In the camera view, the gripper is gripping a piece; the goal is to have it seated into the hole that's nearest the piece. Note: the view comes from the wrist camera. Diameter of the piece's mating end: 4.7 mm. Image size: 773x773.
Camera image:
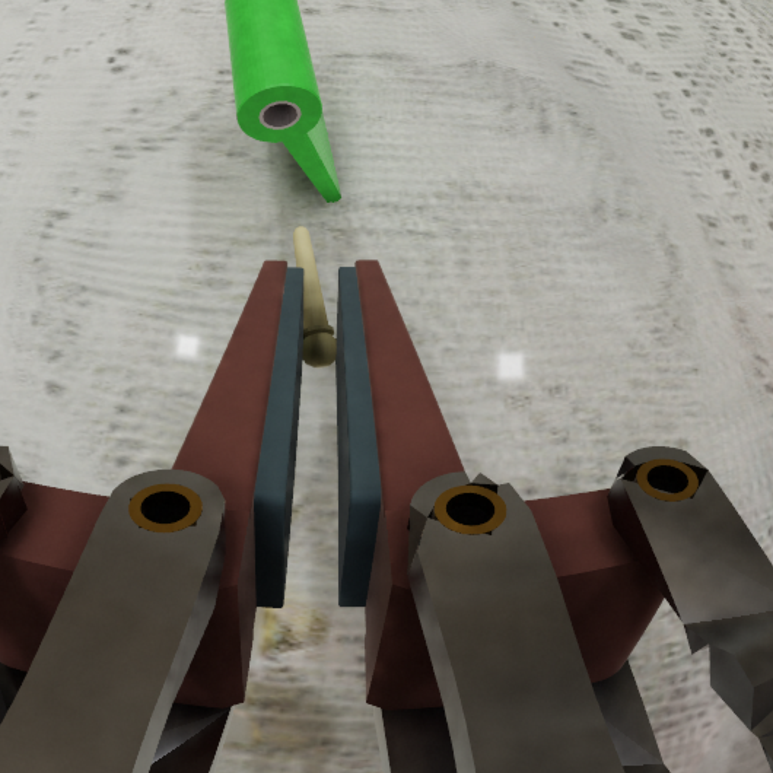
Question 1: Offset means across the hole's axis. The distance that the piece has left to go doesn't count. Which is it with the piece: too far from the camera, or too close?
Too far from the camera, 2.1 mm.
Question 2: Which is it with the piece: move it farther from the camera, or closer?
Move it closer to the camera, 2.1 mm.
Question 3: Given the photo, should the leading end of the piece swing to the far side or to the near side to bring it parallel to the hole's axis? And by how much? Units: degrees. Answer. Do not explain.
near side, 0.4 deg
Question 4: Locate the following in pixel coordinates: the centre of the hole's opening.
(280, 115)
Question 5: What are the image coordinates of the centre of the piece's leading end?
(300, 229)
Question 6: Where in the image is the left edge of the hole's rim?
(262, 118)
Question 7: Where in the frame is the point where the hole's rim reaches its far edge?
(281, 126)
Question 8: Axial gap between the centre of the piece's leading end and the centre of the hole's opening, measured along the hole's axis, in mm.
29.9 mm
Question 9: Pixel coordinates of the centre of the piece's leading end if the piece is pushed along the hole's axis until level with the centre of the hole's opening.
(282, 121)
